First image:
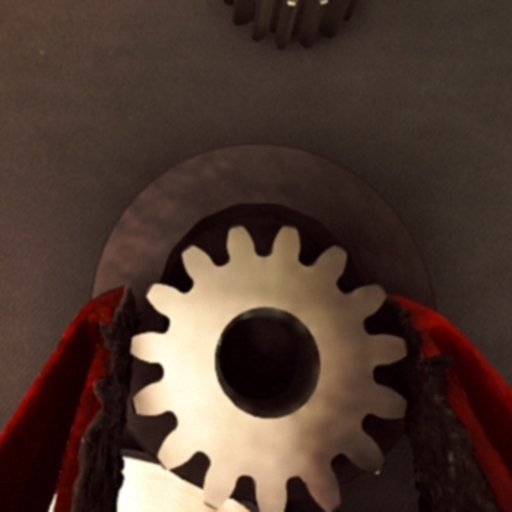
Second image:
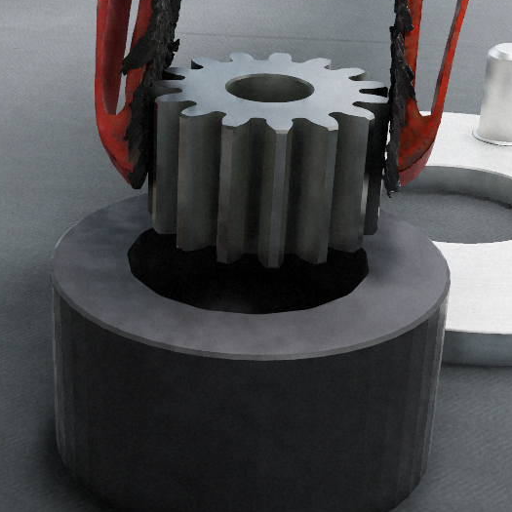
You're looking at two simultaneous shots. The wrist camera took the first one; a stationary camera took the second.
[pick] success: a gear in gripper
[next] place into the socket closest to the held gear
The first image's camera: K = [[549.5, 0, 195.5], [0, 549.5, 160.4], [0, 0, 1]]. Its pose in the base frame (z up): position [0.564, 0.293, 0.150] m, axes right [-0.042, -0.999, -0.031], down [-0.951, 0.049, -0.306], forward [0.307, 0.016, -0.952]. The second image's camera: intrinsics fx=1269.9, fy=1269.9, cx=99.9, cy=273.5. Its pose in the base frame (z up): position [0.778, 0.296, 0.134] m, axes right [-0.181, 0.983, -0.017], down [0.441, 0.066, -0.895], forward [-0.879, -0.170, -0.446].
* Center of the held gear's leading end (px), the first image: [257, 357]
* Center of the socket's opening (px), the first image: [261, 305]
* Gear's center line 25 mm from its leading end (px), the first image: [267, 361]
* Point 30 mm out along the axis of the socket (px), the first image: [277, 294]
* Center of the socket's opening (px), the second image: [247, 257]
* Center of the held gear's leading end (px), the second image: [261, 216]
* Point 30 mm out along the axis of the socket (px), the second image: [253, 98]
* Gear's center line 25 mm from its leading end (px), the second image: [269, 88]
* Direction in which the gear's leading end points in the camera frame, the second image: [0.00, 0.89, 0.46]
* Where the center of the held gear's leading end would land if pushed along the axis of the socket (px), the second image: [260, 235]
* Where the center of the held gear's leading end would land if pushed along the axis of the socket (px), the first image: [256, 356]
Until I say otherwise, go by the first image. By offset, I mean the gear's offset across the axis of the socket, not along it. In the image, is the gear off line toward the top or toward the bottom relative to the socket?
Toward the bottom
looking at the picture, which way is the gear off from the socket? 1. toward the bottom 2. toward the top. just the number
1
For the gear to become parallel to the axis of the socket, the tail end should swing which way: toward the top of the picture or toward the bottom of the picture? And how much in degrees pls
Down, 1°
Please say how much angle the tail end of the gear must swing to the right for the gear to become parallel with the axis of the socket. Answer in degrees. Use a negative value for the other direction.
1
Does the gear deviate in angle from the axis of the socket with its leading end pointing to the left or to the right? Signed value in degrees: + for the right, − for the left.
1
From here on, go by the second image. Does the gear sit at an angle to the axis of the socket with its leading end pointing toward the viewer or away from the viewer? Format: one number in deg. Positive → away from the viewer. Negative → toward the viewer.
1
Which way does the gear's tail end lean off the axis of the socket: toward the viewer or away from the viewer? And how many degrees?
Toward, 1°
